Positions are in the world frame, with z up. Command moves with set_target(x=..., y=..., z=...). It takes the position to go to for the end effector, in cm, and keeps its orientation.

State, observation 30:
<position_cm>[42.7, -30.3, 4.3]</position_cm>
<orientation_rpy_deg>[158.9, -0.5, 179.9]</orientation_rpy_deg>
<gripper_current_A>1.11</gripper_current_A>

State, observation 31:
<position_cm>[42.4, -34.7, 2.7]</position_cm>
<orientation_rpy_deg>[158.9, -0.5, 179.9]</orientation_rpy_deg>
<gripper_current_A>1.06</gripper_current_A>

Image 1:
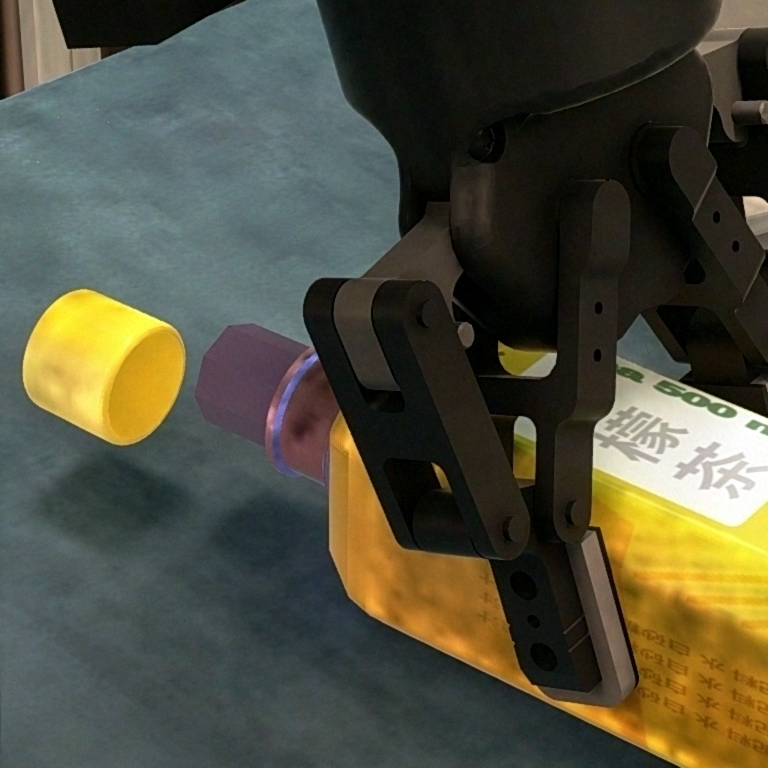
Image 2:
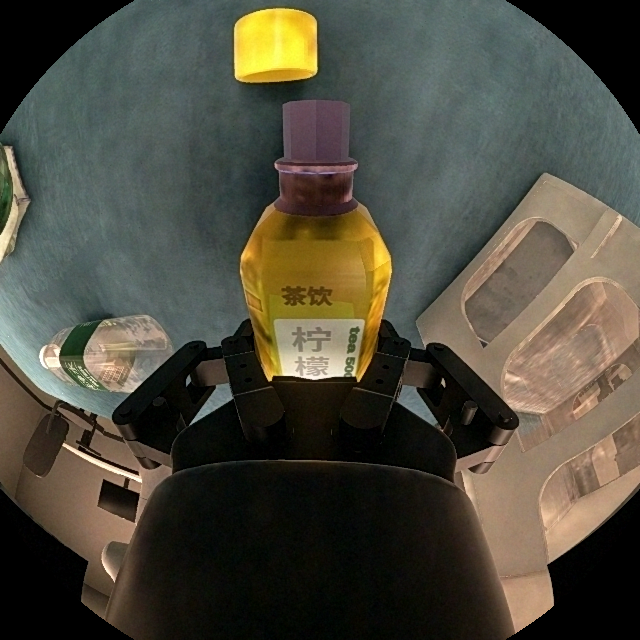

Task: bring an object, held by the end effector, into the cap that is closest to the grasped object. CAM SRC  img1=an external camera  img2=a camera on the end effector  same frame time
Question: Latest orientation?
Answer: [158.9, -0.5, 179.9]
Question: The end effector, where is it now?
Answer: [42.4, -34.7, 2.7]
